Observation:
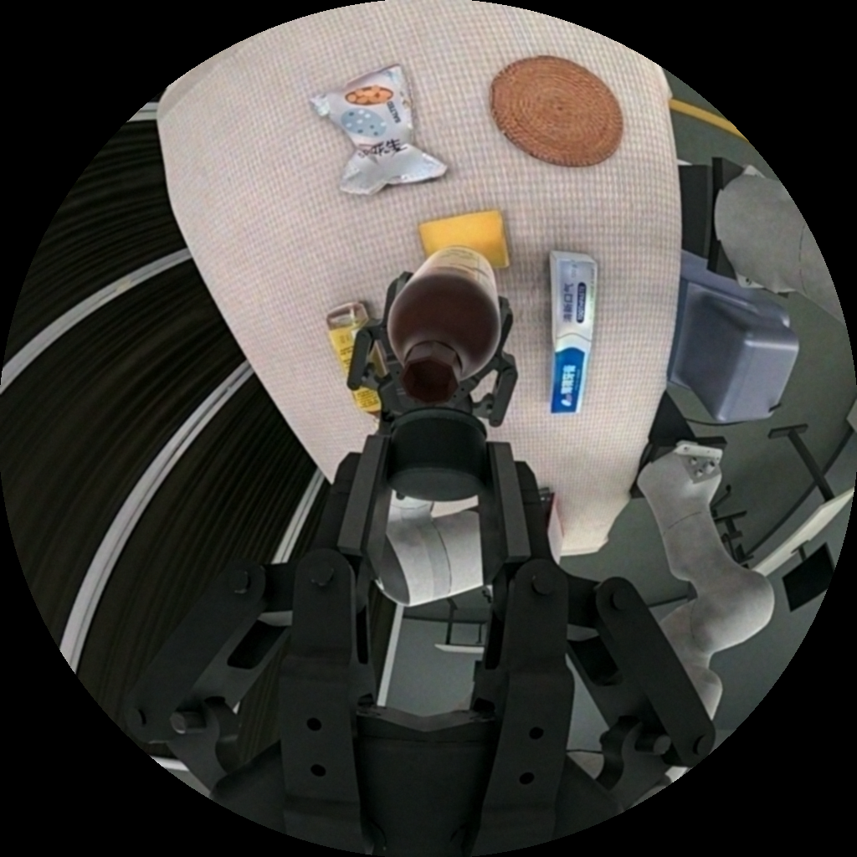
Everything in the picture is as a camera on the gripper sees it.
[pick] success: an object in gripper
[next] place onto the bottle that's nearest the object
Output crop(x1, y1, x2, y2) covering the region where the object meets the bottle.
crop(310, 300, 530, 520)
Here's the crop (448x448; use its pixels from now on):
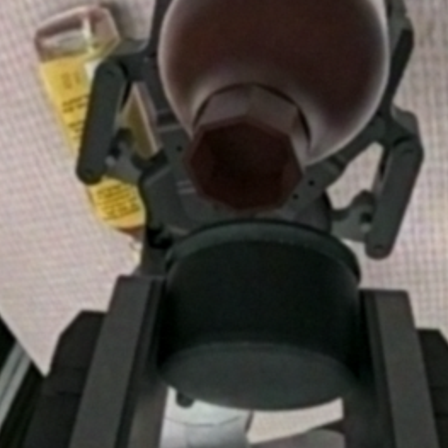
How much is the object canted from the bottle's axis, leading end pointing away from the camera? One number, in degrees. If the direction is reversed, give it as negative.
-15
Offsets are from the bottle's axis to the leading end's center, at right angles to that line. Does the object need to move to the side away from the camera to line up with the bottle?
Yes
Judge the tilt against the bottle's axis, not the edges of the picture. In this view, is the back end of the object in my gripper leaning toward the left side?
No
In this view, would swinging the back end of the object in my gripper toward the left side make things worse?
No
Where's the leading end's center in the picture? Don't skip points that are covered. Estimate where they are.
(263, 273)
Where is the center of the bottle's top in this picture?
(242, 168)
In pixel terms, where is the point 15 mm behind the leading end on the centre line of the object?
(258, 365)
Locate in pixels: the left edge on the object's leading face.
(166, 262)
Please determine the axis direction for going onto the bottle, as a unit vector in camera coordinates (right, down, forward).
[0.14, -0.68, 0.72]
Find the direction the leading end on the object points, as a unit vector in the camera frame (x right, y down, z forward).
[0.07, -0.86, 0.51]
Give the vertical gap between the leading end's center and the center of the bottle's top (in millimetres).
29.8 mm
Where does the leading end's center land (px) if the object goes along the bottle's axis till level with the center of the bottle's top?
(281, 164)
